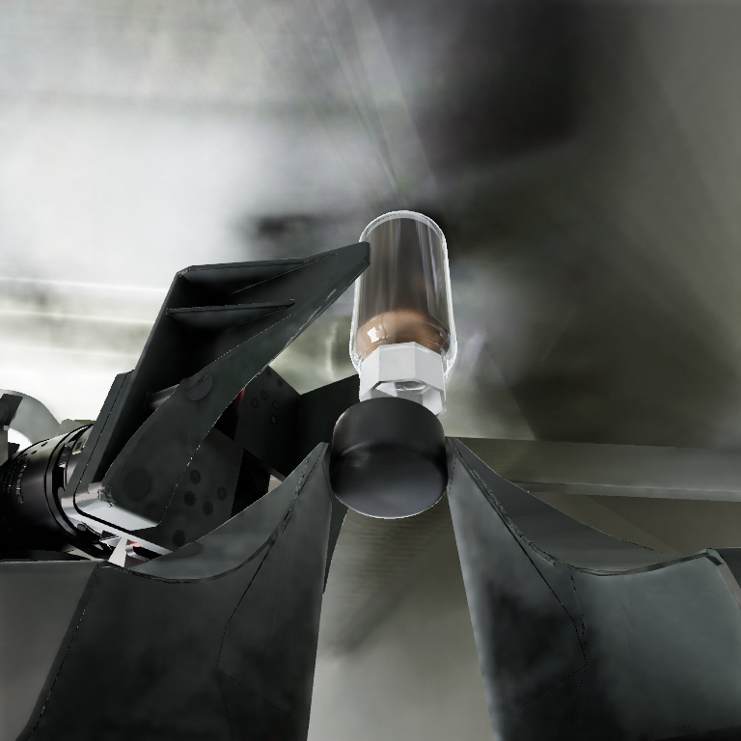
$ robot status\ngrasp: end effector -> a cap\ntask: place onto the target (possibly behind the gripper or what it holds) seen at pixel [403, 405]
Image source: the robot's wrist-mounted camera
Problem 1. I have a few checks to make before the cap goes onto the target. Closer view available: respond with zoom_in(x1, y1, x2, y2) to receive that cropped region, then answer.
zoom_in(240, 310, 470, 540)
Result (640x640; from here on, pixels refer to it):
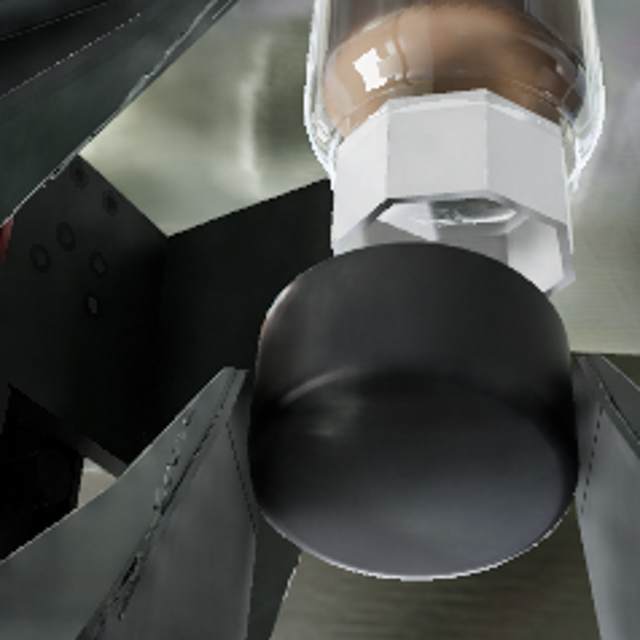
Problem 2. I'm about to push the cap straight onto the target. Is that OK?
Not yet. Swing the cap's tail end 14° further from the camera, pivoting on its leading end. Move the cap 0.51 cm to the right. Then slide it straight on.
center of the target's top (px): (455, 264)
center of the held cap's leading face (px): (413, 356)
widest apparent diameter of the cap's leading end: 309 px
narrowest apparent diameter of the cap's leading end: 217 px
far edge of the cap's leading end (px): (414, 457)
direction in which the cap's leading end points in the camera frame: [0.05, -0.61, 0.79]
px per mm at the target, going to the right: 8.0
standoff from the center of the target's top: 1.34 cm
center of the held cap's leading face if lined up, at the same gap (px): (456, 357)
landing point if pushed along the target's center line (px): (414, 262)
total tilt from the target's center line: 14°
